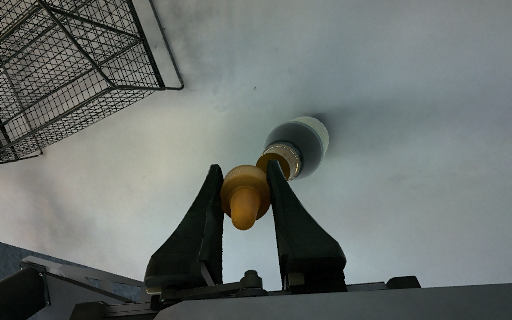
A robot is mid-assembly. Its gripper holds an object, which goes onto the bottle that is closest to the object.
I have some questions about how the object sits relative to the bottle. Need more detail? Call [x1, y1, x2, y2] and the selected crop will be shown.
[150, 100, 320, 270]
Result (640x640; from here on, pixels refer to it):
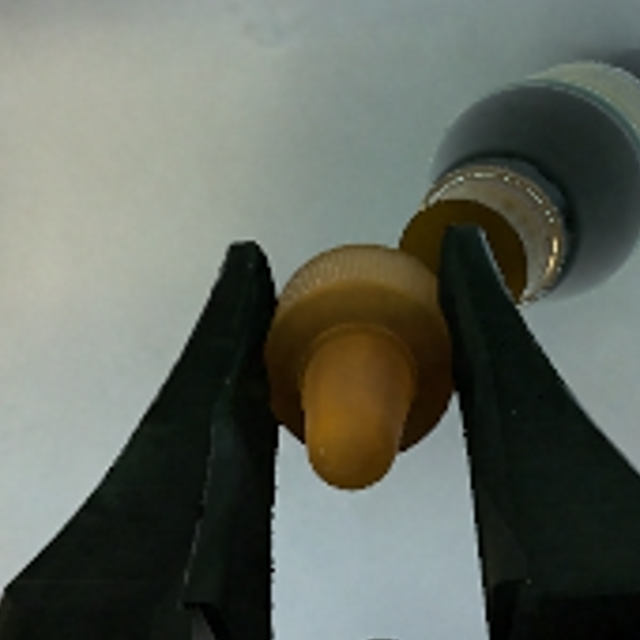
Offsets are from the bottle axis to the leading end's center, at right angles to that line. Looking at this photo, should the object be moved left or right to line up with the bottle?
It should be moved right.
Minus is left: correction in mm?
11.4 mm
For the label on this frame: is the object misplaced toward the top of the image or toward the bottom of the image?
Bottom
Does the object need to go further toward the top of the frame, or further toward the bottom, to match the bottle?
Further toward the top
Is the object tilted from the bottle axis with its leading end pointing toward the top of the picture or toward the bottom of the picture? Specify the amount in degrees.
up, 2°
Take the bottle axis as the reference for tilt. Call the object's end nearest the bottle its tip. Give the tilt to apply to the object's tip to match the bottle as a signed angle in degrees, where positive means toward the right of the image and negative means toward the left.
+19°
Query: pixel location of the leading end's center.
(363, 329)
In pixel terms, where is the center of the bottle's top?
(461, 265)
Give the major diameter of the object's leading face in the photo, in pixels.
181 px
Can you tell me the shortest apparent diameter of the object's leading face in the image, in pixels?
169 px
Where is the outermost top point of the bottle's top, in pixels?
(462, 198)
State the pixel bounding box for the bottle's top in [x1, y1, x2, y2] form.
[396, 198, 528, 330]
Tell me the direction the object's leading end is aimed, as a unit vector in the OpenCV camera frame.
[0.00, -0.26, 0.97]
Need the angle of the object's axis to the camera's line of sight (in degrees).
21°
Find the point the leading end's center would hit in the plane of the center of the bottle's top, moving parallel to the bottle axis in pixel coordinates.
(402, 295)
